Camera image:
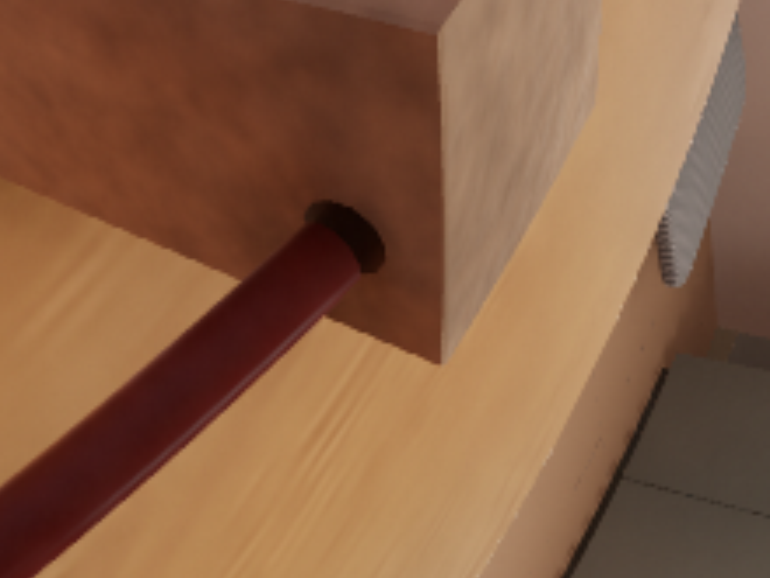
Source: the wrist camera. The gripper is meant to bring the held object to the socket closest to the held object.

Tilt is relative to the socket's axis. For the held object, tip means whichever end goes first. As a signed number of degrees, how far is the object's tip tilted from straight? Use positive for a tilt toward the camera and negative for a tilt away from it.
+5°

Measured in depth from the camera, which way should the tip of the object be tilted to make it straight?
Away from the camera

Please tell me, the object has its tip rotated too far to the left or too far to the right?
Too far to the right.
